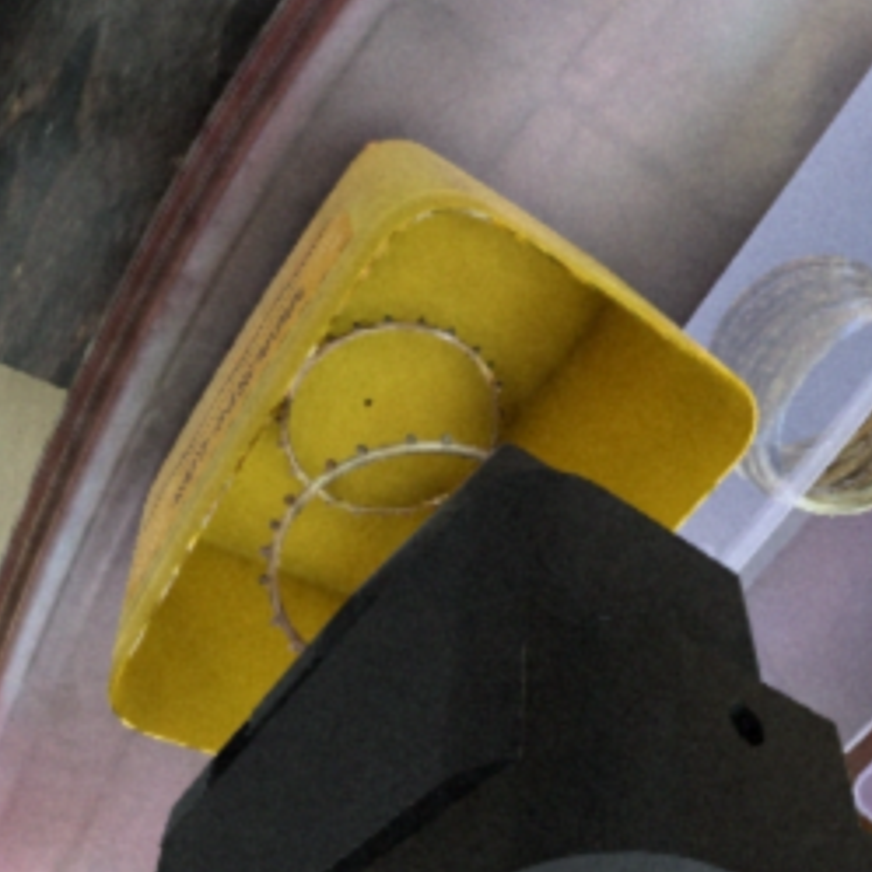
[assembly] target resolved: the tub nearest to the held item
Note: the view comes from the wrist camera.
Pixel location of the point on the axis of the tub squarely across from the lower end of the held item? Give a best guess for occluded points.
(425, 599)
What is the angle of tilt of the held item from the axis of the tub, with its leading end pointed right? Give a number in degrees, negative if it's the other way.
6
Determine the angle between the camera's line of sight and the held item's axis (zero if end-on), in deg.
37
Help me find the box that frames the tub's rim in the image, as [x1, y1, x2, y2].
[96, 177, 772, 802]
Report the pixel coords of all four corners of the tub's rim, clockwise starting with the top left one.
(432, 177), (772, 413), (414, 802), (96, 713)
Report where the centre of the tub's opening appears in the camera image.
(417, 571)
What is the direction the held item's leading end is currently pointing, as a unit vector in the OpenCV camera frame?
[-0.14, -0.55, 0.82]
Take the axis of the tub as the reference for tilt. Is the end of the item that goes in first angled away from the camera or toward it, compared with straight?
away
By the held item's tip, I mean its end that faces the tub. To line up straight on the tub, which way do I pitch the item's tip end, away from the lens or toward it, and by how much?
Toward the lens, 5°
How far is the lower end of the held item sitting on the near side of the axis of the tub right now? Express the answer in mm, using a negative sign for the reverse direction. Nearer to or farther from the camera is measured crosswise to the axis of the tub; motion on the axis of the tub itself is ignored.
5.5
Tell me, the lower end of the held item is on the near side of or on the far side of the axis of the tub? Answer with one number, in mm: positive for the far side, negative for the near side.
-5.5
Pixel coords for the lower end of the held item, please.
(423, 576)
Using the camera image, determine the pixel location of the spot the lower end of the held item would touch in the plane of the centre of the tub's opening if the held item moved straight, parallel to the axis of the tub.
(415, 548)
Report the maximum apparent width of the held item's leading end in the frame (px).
325
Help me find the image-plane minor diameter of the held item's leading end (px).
262
